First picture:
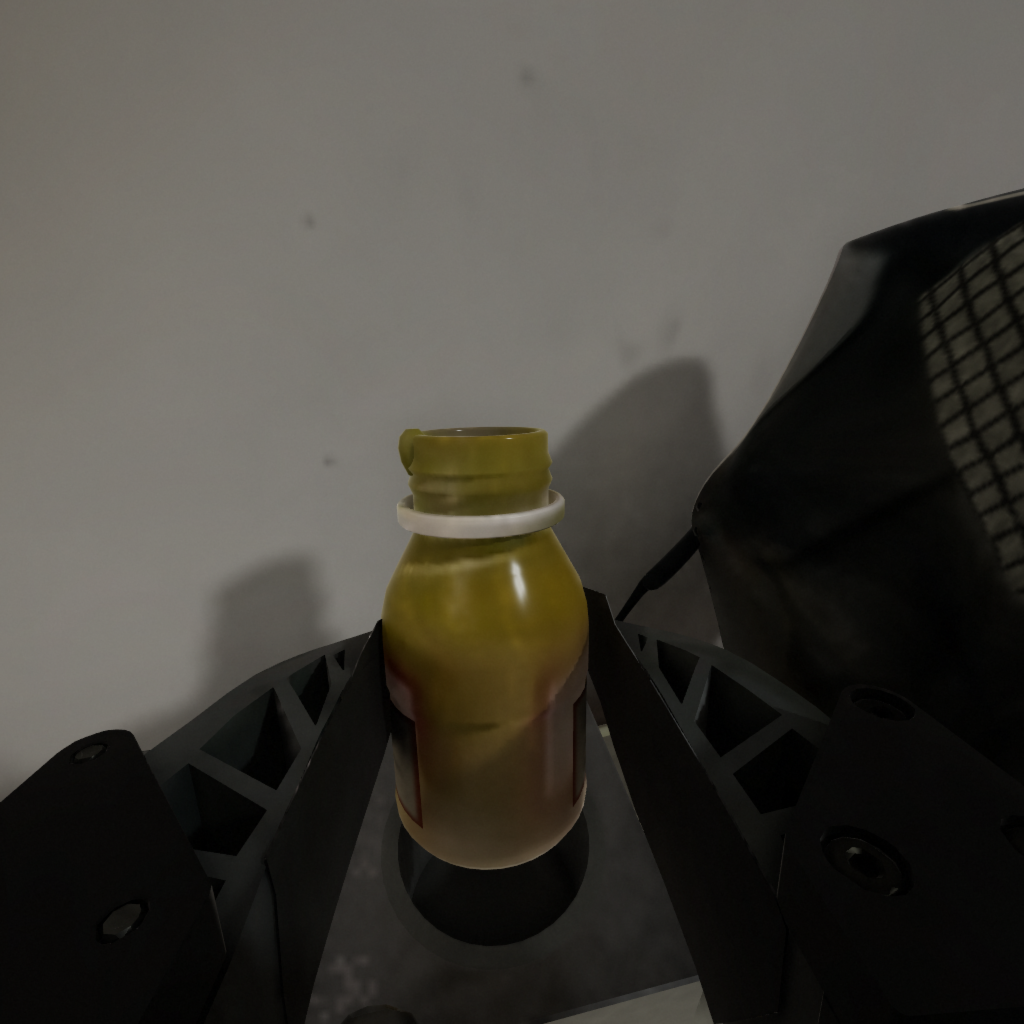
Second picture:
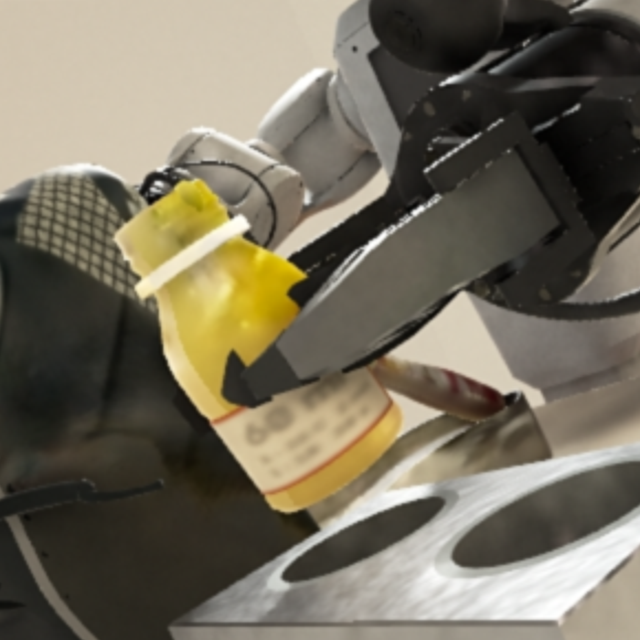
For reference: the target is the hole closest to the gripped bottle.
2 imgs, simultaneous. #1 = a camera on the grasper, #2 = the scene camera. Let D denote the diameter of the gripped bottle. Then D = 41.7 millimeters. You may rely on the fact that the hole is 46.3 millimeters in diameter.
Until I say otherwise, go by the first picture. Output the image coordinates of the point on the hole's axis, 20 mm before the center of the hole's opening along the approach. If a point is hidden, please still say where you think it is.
[493, 777]
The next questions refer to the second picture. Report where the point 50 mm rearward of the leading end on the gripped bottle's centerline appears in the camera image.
[230, 309]
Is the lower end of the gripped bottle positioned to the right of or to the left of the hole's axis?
Right
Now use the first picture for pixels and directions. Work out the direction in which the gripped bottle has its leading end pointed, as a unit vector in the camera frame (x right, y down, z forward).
[0.02, 0.97, 0.23]
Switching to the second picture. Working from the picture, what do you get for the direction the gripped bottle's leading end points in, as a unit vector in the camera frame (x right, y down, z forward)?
[0.56, 0.81, 0.16]
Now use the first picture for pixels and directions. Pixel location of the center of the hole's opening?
[494, 831]
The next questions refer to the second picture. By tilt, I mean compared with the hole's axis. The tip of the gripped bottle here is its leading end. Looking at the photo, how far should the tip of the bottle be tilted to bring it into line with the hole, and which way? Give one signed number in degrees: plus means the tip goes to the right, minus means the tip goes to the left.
-11°
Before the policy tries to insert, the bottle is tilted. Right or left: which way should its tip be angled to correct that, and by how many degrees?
Left, 11 degrees
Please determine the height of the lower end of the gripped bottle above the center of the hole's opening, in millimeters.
18.8 mm
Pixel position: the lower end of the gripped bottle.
[343, 466]
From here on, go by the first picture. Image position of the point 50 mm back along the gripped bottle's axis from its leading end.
[484, 583]
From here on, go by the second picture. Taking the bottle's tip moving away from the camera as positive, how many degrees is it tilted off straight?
6°
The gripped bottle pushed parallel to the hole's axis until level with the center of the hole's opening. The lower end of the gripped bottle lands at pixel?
[373, 531]
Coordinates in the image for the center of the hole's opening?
[363, 537]
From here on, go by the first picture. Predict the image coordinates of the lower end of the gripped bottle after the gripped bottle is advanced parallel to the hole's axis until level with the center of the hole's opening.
[492, 844]
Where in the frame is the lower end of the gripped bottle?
[492, 793]
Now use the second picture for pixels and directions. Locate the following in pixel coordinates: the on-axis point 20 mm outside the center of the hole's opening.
[332, 467]
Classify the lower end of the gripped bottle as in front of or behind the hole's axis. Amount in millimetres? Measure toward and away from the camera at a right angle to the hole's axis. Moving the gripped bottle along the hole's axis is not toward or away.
Behind, 0.8 mm
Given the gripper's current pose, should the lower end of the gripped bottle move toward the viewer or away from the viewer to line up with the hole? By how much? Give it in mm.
Toward, 0.8 mm
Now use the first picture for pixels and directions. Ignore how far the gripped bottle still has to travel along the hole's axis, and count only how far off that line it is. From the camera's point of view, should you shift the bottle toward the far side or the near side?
The far side
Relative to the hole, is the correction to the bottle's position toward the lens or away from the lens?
Away from the lens
